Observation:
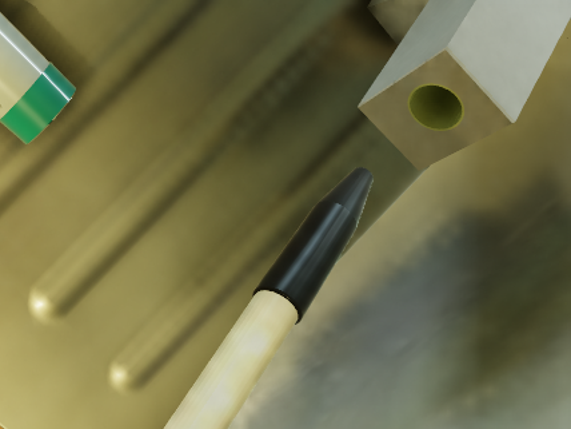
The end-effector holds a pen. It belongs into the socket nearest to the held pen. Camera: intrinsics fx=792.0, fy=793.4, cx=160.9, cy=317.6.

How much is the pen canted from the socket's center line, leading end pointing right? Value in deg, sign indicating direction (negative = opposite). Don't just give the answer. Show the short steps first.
Leading end at (363, 174)
50 mm back along its center line: (226, 382)
If it were straight, that would be at (229, 387)
The difference has a component of 4.7 px left
At about 6.51 px/mm, that's 4.7 / 6.51 = 0.7 mm
Its rear end leans asin(0.7 / 50) = 1° that way, so its leading end points right
=> 1
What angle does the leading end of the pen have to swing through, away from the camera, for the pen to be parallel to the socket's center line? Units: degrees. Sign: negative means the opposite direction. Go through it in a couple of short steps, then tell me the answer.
Leading end at (363, 174)
50 mm back along its center line: (226, 382)
If it were straight, that would be at (229, 387)
The difference has a component of 2.2 px toward the camera
At about 2.64 px/mm, that's 2.2 / 2.64 = 0.8 mm
Its rear end leans asin(0.8 / 50) = 1° that way, so its leading end points away from the camera
=> -1
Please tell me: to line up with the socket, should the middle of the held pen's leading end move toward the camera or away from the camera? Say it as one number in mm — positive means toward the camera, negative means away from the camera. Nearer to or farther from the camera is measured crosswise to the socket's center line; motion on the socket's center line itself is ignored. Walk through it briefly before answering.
Leading end at (363, 174), socket at (435, 107)
Gap along the axis ≈ 15.9 mm
Pushed straight in, it lands at (398, 120)
Its miss has a component of 29.0 px away from the camera
Scale that way ≈ 4.18 px/mm
Offset = 29.0 / 4.18 = 6.9 mm
=> 6.9
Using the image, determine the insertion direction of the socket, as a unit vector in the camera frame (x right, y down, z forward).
[0.53, -0.74, 0.43]
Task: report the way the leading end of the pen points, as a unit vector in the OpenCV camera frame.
[0.54, -0.72, 0.44]
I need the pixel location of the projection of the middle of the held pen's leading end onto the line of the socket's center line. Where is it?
(400, 164)
